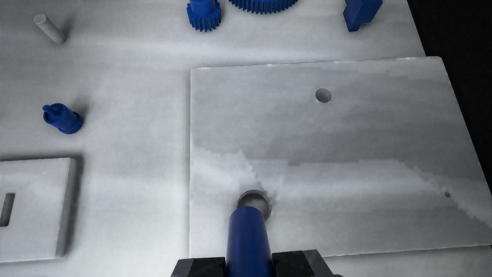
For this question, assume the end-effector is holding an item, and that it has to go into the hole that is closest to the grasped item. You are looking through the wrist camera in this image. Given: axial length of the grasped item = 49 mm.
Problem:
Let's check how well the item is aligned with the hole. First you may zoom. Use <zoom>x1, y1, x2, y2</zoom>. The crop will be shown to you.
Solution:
<zoom>160, 127, 310, 277</zoom>
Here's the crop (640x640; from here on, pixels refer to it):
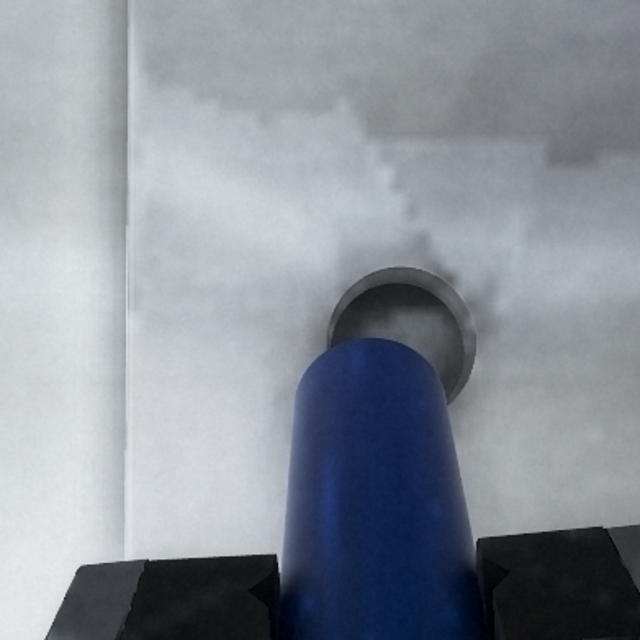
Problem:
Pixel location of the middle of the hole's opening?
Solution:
(401, 342)
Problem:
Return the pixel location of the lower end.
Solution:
(370, 406)
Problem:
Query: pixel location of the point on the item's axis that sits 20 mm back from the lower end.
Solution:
(376, 520)
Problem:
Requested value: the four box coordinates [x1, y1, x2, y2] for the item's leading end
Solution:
[294, 336, 445, 476]
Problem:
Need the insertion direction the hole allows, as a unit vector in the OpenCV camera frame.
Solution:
[-0.01, 0.33, 0.94]
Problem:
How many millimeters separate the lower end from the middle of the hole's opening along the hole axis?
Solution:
Unclear when looking along the axis: roughly 0 to 11 mm. A look from the side would settle it.
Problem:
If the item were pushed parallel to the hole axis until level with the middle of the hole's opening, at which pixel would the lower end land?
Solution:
(369, 408)
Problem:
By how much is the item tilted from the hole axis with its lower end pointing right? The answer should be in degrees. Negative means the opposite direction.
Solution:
-1
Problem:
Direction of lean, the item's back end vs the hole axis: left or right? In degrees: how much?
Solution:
1° right
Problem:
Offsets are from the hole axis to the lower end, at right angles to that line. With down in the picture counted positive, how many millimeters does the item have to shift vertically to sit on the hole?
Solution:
-7 mm
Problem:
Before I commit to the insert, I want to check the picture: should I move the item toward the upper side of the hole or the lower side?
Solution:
Move it toward the upper side in the picture.
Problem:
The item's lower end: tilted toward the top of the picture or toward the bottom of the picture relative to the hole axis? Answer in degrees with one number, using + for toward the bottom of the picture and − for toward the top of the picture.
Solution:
-30
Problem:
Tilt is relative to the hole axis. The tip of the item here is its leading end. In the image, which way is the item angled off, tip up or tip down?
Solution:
Tip up
